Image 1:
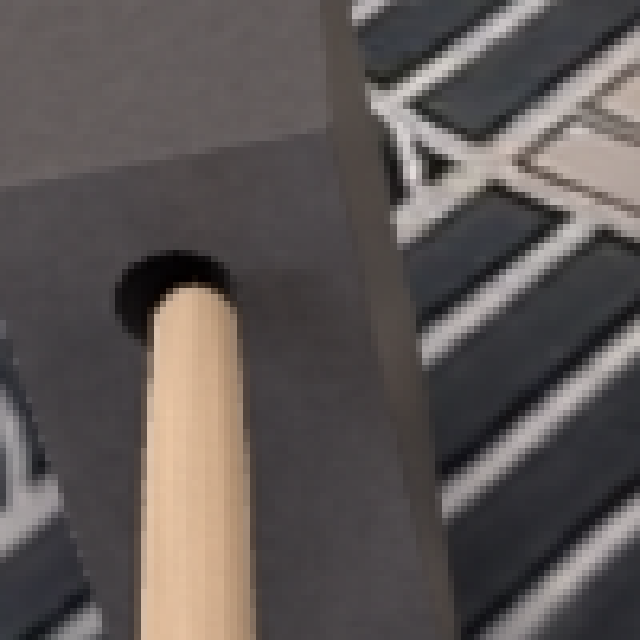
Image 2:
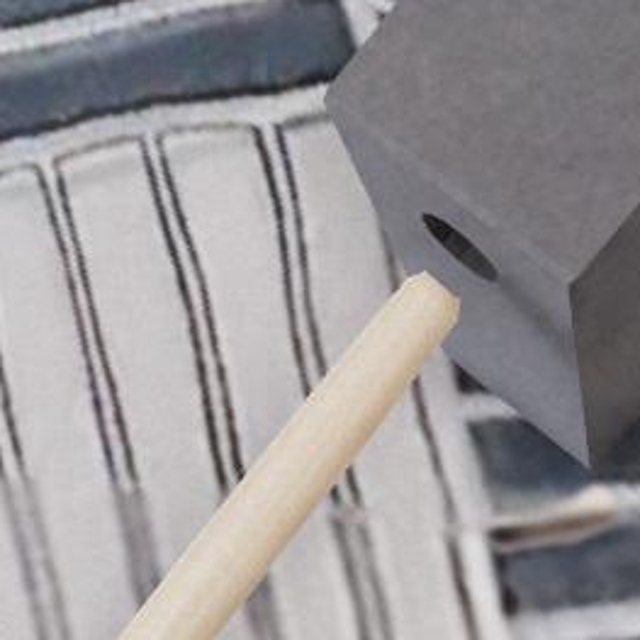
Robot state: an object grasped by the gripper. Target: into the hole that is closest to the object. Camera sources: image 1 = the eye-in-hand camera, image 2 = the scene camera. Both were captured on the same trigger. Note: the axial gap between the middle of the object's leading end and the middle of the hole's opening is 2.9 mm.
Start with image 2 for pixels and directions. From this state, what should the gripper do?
Swing the object's tail end 12° toward the camera, pivoting on its leading end. Shift the object 1 mm left and 2 mm away from the camera. Then slide it straight in.
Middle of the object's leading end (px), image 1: (195, 305)
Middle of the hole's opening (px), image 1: (177, 301)
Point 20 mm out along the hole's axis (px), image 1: (176, 584)
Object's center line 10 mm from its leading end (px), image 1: (195, 470)
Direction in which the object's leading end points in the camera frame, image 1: [0.06, -0.75, 0.65]
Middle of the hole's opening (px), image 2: (461, 248)
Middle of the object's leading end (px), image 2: (443, 285)
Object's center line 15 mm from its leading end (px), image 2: (296, 472)
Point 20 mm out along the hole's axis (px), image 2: (259, 492)
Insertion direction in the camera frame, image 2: [0.64, -0.76, -0.08]
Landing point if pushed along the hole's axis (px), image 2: (473, 249)
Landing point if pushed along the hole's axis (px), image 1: (194, 269)
